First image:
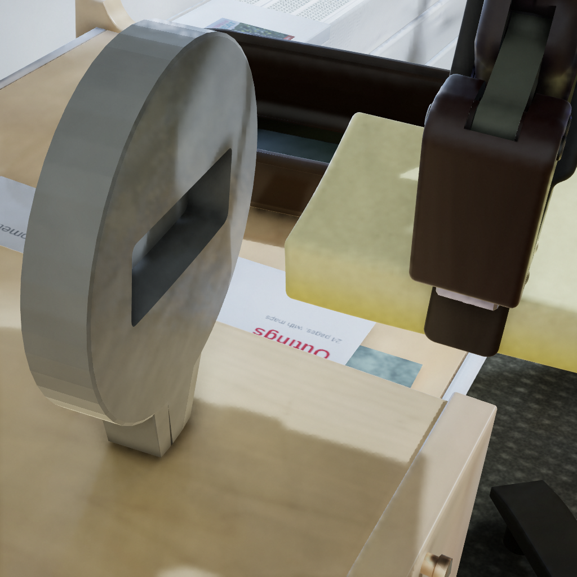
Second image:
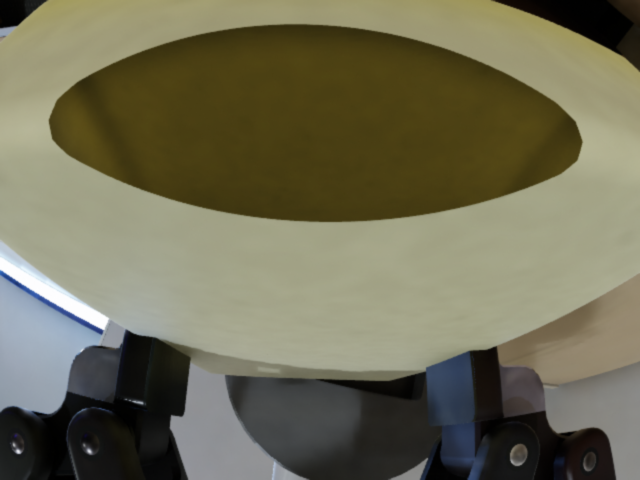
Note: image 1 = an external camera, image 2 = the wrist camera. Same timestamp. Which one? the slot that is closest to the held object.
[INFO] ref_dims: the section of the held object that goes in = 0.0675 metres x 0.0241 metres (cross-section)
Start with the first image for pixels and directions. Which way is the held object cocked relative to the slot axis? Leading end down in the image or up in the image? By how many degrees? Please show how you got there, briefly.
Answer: Leading end at (319, 200)
50 mm back along its center line: (477, 236)
If it were straight, that would be at (477, 239)
The difference has a component of 2.4 px up in the image
At about 3.37 px/mm, that's 2.4 / 3.37 = 0.7 mm
Its tail end leans asin(0.7 / 50) = 1° that way, so its leading end points down in the image
Answer: Down, 1 degree

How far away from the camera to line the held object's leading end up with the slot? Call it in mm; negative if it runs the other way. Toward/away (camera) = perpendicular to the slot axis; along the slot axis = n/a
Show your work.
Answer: The first image: leading end at (319, 200), slot at (184, 233)
The second image: leading end at (301, 348), slot at (355, 358)
Let g be the gap along the axis, d the offset away from the first image's camera, and s the offset downward in the first image
s ≈ -19.8 mm
In the first image it looks 37.4 mm out along the axis: 0.94 g + 0.34 d + 0.01 s = 37.4
In the second image it looks -15.6 mm across the axis (down is positive): -1.0 d - 0.06 s = -15.6
Solving: g = 33.9 mm, d = 16.8 mm
Answer: -16.8

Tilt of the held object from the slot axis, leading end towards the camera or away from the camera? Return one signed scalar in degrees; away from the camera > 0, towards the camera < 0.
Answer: 1

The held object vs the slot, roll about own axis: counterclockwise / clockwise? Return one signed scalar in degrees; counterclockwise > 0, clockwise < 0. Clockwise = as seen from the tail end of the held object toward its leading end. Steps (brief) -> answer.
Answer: Across its leading end, its midline runs from (319, 227) to (319, 171)
Matched to the slot, that would run from (316, 232) to (322, 167)
So it's rolled about 13° counterclockwise
Answer: 13
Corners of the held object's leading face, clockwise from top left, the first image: (353, 109), (351, 165), (282, 297), (280, 241)
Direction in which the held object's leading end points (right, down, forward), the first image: [-0.94, -0.24, 0.26]
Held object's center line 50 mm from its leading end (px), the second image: (306, 308)
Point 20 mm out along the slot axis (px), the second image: (363, 350)
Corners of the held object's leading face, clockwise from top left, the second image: (214, 312), (389, 321), (391, 380), (207, 372)
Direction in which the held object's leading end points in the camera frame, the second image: [-0.08, 0.48, 0.87]
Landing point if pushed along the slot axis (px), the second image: (299, 362)
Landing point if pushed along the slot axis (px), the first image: (218, 175)
